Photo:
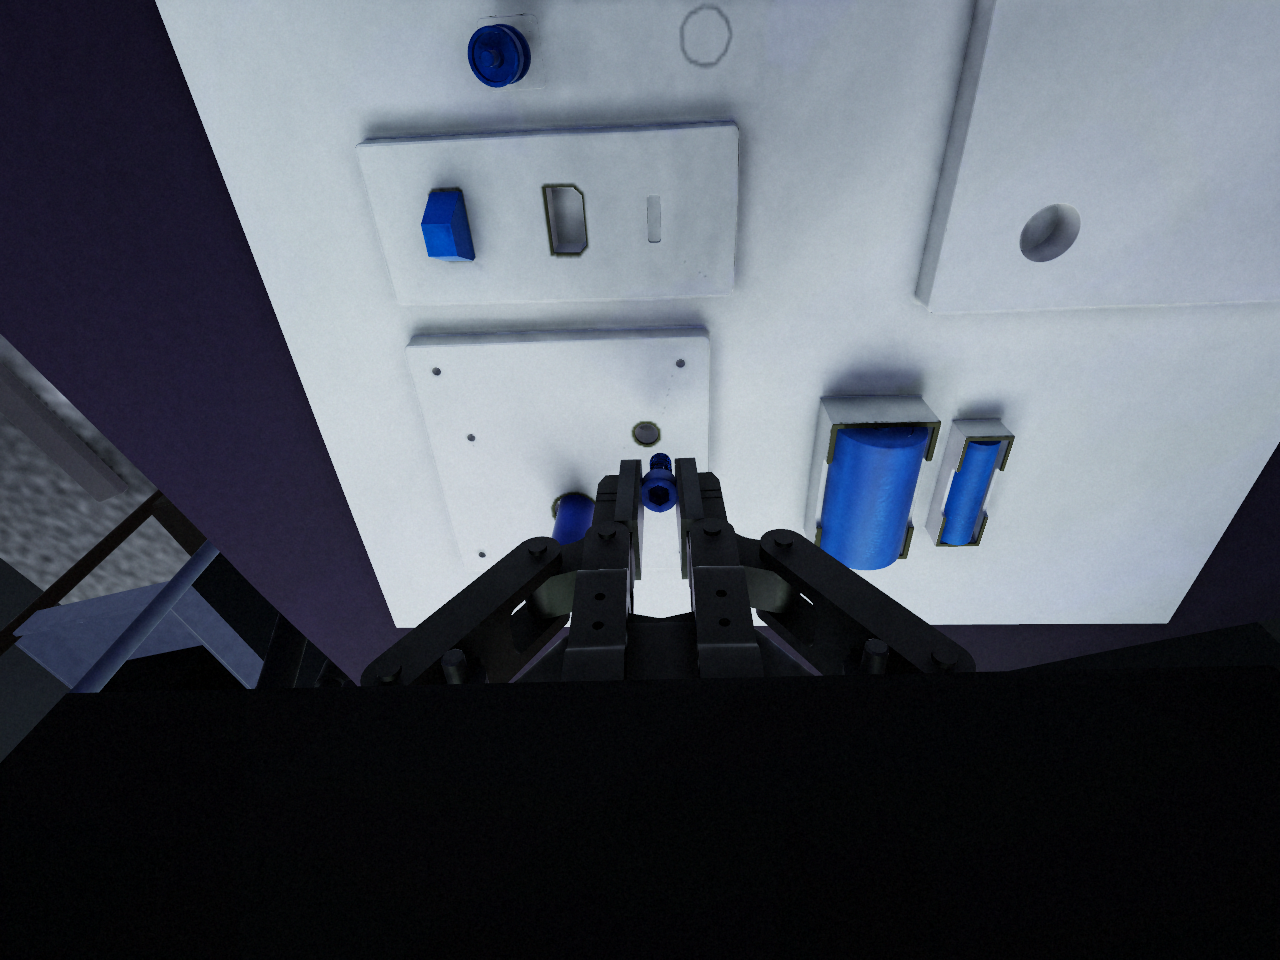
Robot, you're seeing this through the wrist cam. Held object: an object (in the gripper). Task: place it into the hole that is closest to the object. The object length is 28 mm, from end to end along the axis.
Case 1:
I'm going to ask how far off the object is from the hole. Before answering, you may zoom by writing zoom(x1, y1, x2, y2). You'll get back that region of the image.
zoom(600, 410, 730, 540)
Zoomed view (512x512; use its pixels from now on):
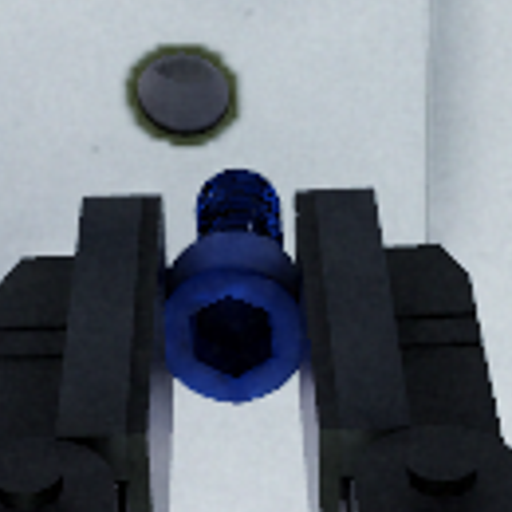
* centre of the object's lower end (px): (238, 205)
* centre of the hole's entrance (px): (184, 95)
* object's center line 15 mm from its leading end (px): (235, 271)
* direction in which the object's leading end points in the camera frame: [0.04, -0.41, 0.91]
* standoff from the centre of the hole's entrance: 20.0 mm
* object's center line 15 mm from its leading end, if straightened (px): (236, 300)
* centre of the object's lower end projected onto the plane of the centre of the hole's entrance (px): (240, 94)
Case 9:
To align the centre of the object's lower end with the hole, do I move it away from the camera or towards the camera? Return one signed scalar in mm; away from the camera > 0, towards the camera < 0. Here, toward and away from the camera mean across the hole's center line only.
0.3
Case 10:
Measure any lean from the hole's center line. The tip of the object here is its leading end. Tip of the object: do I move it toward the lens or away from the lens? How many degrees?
Toward the lens, 11°
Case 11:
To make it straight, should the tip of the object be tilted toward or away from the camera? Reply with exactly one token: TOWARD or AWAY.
TOWARD
